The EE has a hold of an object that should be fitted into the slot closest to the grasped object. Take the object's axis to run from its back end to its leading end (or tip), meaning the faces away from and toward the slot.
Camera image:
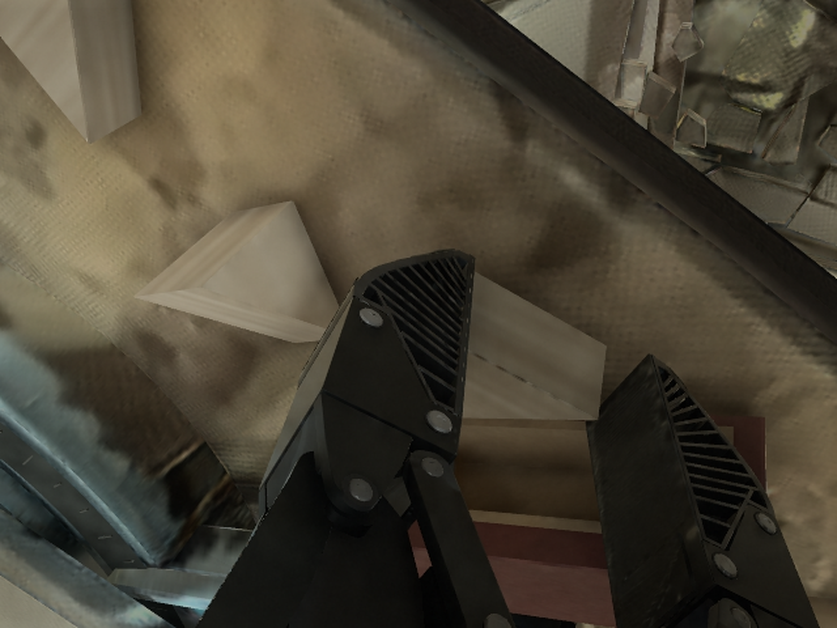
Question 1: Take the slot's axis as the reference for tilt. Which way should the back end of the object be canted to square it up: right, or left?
It should be canted left.
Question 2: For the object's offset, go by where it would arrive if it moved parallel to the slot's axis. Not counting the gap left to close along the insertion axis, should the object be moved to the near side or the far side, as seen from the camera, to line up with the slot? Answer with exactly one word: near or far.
near
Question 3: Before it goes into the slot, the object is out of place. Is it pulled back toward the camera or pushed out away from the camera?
Pushed out
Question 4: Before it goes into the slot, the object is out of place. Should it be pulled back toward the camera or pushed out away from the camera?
Pulled back
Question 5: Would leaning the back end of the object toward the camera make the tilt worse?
No
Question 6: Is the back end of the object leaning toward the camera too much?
No
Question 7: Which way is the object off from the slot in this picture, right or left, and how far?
Left, 11.6 mm
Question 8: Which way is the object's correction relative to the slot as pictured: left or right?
Right
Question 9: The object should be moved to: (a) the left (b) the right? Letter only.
b
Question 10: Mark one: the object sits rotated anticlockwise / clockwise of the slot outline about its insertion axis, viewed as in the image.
anticlockwise
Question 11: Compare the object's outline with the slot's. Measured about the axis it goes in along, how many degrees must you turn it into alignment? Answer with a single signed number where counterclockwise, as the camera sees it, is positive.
-1.8 degrees
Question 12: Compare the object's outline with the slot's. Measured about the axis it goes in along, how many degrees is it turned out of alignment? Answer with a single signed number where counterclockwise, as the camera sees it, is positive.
+1.8 degrees
